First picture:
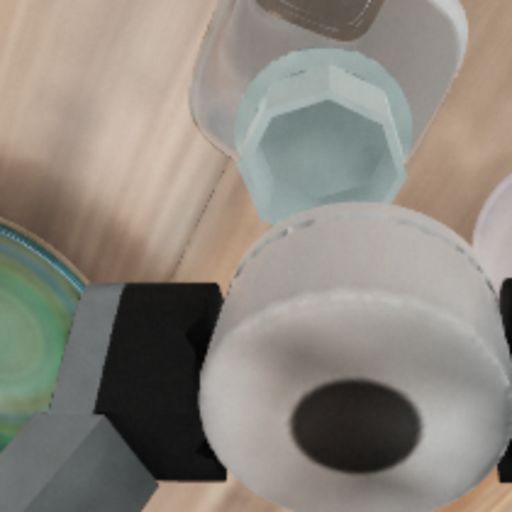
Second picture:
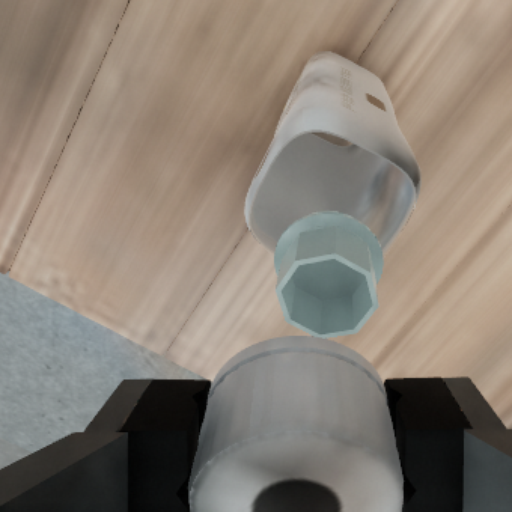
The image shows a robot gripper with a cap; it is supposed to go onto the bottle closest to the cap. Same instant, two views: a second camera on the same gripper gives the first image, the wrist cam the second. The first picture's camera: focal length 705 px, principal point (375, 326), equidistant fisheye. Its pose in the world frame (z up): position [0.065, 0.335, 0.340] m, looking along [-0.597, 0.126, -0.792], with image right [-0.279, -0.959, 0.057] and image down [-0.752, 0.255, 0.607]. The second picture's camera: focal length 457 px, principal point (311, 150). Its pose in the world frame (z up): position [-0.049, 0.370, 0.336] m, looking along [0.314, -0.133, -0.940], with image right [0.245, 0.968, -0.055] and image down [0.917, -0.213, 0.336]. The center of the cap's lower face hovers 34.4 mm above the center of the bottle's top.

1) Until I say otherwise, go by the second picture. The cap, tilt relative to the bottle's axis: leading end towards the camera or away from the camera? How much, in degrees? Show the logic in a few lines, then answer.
Leading end at (297, 403)
10 mm back along its center line: (297, 458)
If it were straight, that would be at (292, 457)
The difference has a component of 0.6 px away from the camera
At about 4.51 px/mm, that's 0.6 / 4.51 = 0.1 mm
Its rear end leans asin(0.1 / 10) = 1° that way, so its leading end points towards the camera
Answer: towards, 1°
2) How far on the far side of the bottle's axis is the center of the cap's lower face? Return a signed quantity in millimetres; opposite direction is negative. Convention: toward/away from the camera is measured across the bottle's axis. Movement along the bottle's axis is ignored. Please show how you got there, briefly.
The second picture: leading end at (297, 403), bottle at (327, 298)
The first picture: leading end at (362, 322), bottle at (322, 170)
Let g be the gap along the axis, d the offset away from the second picture's camera, and s the offset to the right in the second picture
s ≈ -4.6 mm
In the second picture it looks 18.1 mm out along the axis: 0.61 g + 0.79 d + 0.02 s = 18.1
In the first picture it looks 17.4 mm out along the axis: 0.42 g - 0.91 d + 0.03 s = 17.4
Solving: g = 34.3 mm, d = -3.4 mm
Answer: -3.4
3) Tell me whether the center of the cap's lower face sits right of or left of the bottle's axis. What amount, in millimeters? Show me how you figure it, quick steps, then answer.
Leading end at (297, 403), bottle at (327, 298)
Gap along the axis ≈ 34.4 mm
Pushed straight on, it lands at (309, 285)
Its miss has a component of 18.5 px left
Scale that way ≈ 3.99 px/mm
Offset = 18.5 / 3.99 = 4.6 mm
Answer: left, 4.6 mm
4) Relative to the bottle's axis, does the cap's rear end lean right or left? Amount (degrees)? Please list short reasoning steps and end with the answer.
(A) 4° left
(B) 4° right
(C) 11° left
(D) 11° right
Leading end at (297, 403)
10 mm back along its center line: (297, 458)
If it were straight, that would be at (292, 457)
The difference has a component of 4.7 px right
At about 6.33 px/mm, that's 4.7 / 6.33 = 0.7 mm
Its rear end leans asin(0.7 / 10) = 4° that way, so its leading end points left
Answer: B
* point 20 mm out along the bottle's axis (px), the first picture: (321, 234)
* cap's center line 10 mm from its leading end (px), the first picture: (358, 379)
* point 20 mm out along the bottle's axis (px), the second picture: (324, 359)
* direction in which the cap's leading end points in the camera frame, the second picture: [-0.02, -0.35, 0.94]
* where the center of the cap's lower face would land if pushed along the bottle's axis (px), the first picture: (353, 189)
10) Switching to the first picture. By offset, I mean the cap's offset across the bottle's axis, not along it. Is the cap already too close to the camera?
No
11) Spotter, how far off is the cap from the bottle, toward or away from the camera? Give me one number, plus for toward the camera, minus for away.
-3.6 mm
